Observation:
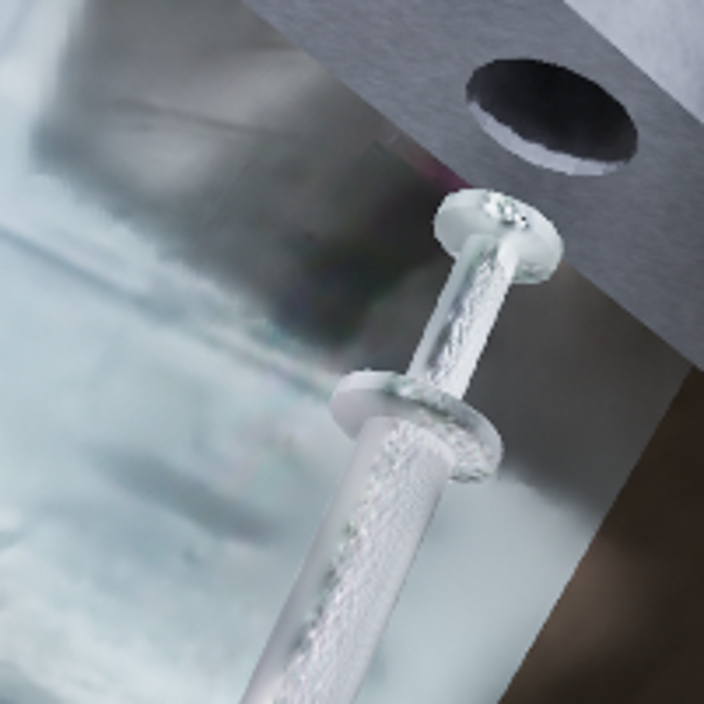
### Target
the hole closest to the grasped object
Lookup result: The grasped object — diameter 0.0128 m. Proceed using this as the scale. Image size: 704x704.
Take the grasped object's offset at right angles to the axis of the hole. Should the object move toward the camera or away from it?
toward
